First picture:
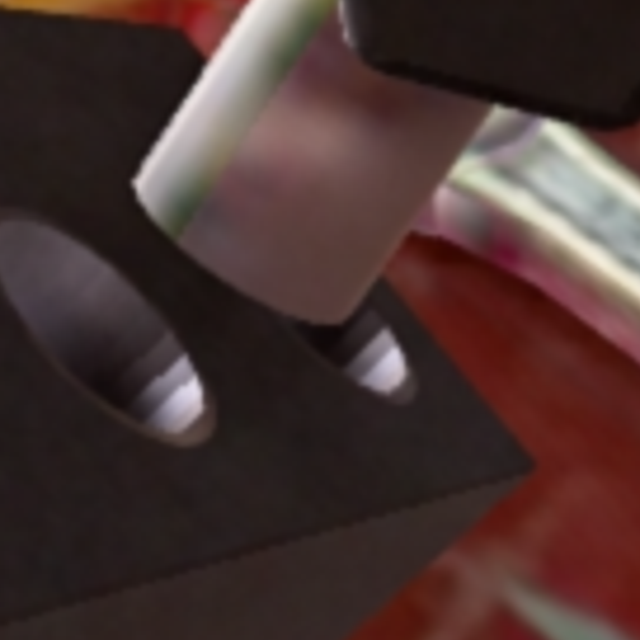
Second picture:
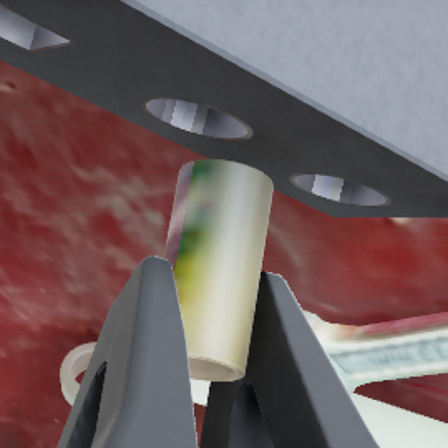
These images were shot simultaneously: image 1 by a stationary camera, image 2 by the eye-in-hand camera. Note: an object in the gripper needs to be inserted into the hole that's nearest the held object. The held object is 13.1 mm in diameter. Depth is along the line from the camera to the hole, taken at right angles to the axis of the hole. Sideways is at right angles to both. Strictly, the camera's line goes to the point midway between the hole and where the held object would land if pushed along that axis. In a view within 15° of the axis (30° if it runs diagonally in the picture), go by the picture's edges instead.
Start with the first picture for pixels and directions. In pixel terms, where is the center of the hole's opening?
[99, 324]

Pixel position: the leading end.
[242, 247]

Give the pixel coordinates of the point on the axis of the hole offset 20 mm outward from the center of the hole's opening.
[377, 53]

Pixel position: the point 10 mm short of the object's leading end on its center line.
[347, 92]

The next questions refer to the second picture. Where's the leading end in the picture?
[226, 179]

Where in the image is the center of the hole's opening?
[196, 119]

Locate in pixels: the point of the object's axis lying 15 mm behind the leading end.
[209, 281]

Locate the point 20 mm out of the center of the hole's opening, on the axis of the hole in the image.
[157, 261]

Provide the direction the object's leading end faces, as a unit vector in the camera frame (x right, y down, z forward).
[0.15, -0.94, 0.29]

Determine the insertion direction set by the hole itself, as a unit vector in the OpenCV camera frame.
[0.25, -0.96, 0.12]

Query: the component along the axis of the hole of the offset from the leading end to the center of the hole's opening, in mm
5.8

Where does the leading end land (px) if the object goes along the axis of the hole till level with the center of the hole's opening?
[237, 139]

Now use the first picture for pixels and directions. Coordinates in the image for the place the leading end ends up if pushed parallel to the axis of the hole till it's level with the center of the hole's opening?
[167, 320]

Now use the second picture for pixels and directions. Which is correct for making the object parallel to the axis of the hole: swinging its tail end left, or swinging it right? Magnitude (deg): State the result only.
4.8° left

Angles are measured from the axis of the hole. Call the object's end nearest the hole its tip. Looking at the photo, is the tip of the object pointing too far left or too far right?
It's pointing too far left.

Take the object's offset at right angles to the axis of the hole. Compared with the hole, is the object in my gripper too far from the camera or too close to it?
It's too far from the camera.

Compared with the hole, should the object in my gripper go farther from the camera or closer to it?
It should go closer to the camera.

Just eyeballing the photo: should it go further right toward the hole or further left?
It should go further left.

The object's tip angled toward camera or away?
away
